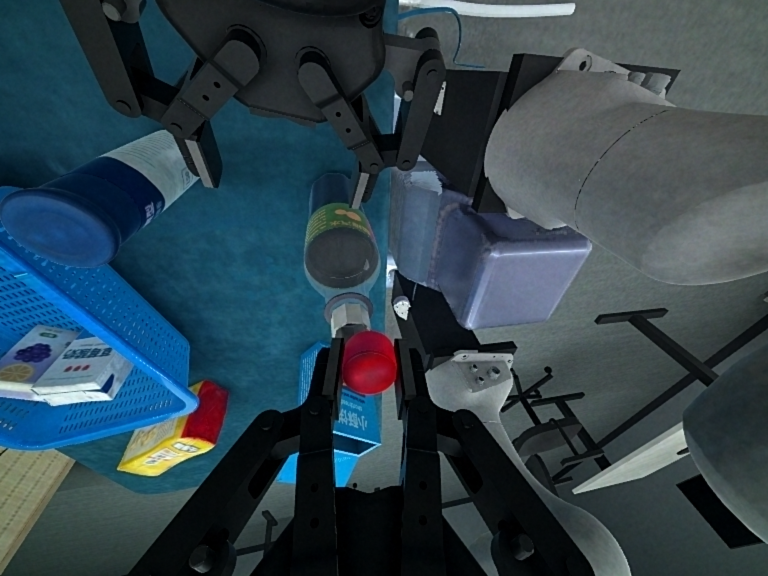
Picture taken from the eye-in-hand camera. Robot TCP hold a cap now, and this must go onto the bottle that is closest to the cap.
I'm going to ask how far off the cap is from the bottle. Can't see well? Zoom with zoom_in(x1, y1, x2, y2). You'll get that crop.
zoom_in(280, 300, 410, 430)
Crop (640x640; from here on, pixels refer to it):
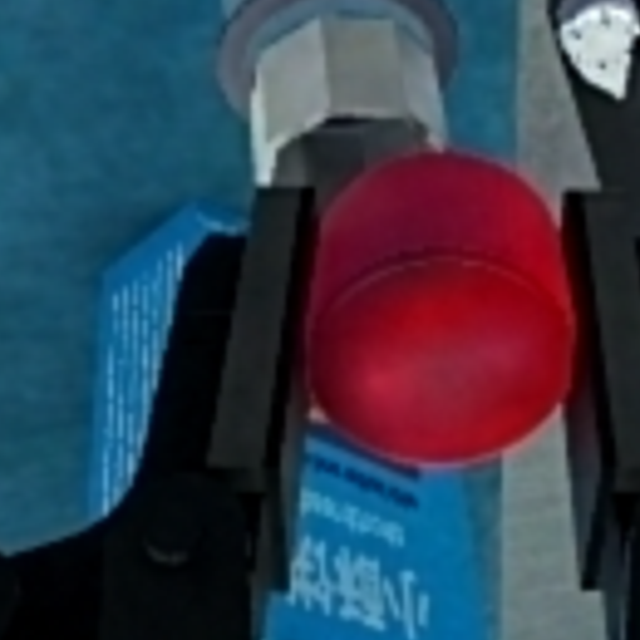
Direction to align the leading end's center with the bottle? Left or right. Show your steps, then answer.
Leading end at (438, 260), bottle at (353, 172)
Gap along the axis ≈ 11.2 mm
Pushed straight on, it lands at (426, 188)
Its miss has a component of 69.2 px right
Scale that way ≈ 8.05 px/mm
Offset = 69.2 / 8.05 = 8.6 mm
Final answer: Left
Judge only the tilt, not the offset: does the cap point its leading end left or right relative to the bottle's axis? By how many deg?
Right, 6°
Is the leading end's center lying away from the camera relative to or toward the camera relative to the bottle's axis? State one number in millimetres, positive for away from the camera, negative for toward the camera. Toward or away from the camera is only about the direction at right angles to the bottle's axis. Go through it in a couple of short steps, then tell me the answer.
Leading end at (438, 260), bottle at (353, 172)
Gap along the axis ≈ 11.2 mm
Pushed straight on, it lands at (426, 188)
Its miss has a component of 28.0 px away from the camera
Scale that way ≈ 5.25 px/mm
Offset = 28.0 / 5.25 = 5.3 mm
Final answer: +5.3
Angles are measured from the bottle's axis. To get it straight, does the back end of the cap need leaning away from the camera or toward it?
Away from the camera
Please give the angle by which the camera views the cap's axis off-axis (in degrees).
35°
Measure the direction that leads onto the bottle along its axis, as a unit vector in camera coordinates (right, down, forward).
[-0.18, -0.63, 0.76]
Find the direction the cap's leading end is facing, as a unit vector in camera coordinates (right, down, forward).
[-0.07, -0.36, 0.93]
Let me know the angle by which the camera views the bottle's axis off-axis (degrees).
49°
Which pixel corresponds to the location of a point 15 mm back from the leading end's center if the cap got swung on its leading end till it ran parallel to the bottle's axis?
(457, 368)
